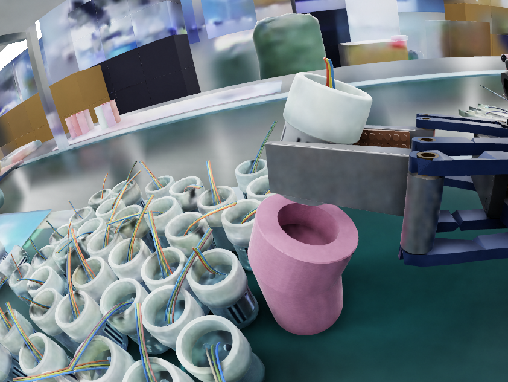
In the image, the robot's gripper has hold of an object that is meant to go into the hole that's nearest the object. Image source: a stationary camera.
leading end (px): x=301, y=185
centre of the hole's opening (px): x=308, y=222
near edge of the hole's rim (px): x=302, y=242
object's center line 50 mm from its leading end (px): x=333, y=89
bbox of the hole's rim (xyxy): [277, 202, 339, 245]
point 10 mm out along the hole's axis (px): x=314, y=207
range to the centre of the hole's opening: 14.3 cm
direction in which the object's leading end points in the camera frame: [-0.27, 0.87, 0.42]
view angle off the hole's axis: 53°
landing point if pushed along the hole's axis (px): x=291, y=215
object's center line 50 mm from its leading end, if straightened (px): x=330, y=88
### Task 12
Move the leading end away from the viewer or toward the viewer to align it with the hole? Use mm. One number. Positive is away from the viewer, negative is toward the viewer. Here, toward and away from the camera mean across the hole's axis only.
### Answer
-1.1
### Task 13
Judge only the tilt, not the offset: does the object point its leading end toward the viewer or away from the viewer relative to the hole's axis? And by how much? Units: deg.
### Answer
away, 1°
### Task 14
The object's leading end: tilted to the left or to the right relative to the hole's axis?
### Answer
left
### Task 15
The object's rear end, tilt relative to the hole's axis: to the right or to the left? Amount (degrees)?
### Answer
right, 2°
